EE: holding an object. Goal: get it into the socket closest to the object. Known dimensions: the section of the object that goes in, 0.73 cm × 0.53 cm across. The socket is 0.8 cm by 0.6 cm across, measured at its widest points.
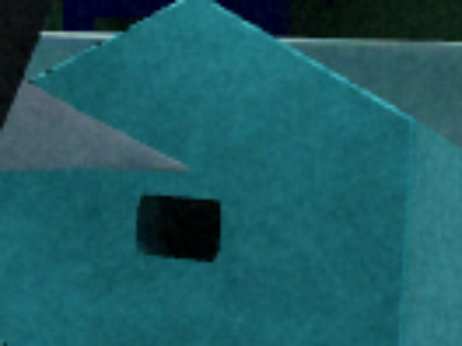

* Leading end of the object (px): (154, 166)
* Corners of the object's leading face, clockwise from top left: (121, 160), (188, 164), (187, 173), (120, 169)
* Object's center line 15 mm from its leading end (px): (91, 151)
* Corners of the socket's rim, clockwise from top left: (138, 193), (222, 200), (218, 262), (134, 254)
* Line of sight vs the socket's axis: 16°
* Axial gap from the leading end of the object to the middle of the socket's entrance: 12.5 mm
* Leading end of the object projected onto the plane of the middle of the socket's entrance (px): (192, 177)
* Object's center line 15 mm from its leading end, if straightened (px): (99, 152)

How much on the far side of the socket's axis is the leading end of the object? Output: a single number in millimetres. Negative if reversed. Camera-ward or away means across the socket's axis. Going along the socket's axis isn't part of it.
-0.4

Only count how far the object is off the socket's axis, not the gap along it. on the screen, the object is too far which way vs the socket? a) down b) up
b

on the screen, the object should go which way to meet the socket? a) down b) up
a

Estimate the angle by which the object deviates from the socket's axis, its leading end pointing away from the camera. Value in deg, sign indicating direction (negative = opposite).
-3
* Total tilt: 3°
